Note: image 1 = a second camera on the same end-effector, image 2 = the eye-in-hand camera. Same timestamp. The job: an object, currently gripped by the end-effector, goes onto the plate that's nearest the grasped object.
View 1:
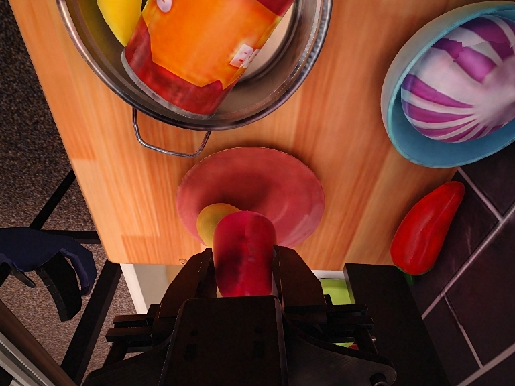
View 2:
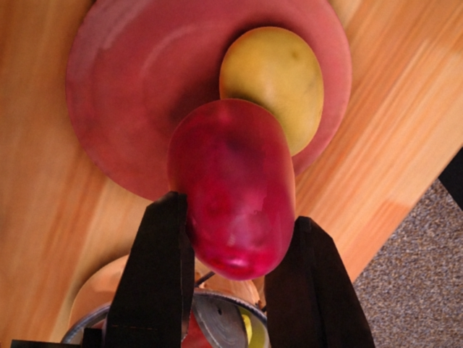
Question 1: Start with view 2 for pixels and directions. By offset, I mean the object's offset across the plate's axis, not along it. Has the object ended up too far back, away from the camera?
Yes
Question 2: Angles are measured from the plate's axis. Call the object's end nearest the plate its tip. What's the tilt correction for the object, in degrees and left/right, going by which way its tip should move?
1.8° left
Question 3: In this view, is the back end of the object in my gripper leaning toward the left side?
Yes
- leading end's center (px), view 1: (246, 235)
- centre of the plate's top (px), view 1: (250, 207)
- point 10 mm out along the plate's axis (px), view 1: (250, 218)
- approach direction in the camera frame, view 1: [-0.01, -0.65, 0.76]
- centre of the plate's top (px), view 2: (212, 96)
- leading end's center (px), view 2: (224, 154)
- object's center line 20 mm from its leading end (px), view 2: (231, 197)
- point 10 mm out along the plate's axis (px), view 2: (215, 111)
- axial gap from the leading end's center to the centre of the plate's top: 28.1 mm
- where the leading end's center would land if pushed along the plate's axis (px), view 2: (214, 109)
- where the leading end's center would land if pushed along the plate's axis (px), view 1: (247, 203)
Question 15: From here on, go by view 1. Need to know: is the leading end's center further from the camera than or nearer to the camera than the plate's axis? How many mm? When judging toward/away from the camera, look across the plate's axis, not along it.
4.4 mm nearer
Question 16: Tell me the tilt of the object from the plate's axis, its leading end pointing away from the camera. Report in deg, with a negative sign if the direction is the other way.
1.6
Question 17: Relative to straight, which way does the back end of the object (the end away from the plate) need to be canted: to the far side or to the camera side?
Far side
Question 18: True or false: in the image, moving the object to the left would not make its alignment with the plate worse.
False
